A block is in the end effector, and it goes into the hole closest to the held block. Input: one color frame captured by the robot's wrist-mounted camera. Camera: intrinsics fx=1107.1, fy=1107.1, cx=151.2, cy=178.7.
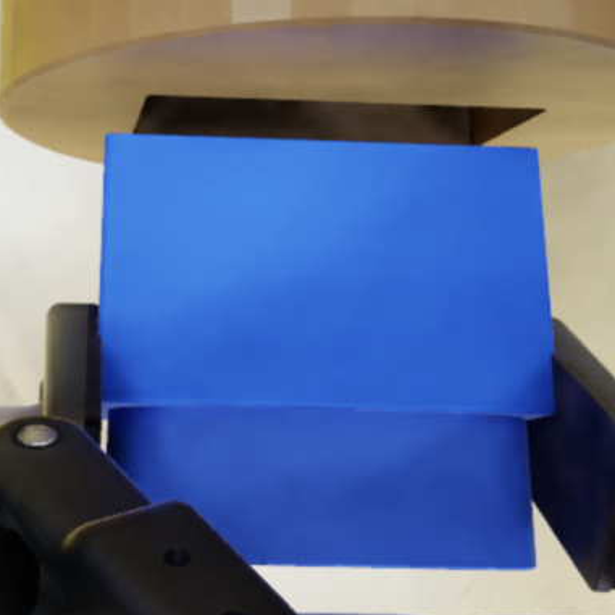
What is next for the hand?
Tilt the block's rear end 7° away from the camera, pivoting on its leading end. Turn it 3° clockwise, as seen from its rear end. Shift the block 3.5 mm right and 11.9 mm away from the camera. Then slide it straight in.
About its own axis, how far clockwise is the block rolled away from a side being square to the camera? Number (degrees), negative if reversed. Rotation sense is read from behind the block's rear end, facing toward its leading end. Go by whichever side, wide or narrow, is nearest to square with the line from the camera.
10
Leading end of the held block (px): [305, 171]
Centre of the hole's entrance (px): [325, 124]
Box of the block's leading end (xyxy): [104, 132, 540, 204]
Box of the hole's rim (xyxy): [130, 94, 549, 149]
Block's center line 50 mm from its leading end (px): [311, 501]
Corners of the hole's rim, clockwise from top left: [147, 94], [549, 109], [472, 149], [130, 138]
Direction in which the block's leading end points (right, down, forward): [0.02, -0.96, 0.29]
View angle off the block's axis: 73°
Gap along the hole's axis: 10.2 mm
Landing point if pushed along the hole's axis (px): [304, 108]
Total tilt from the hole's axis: 7°
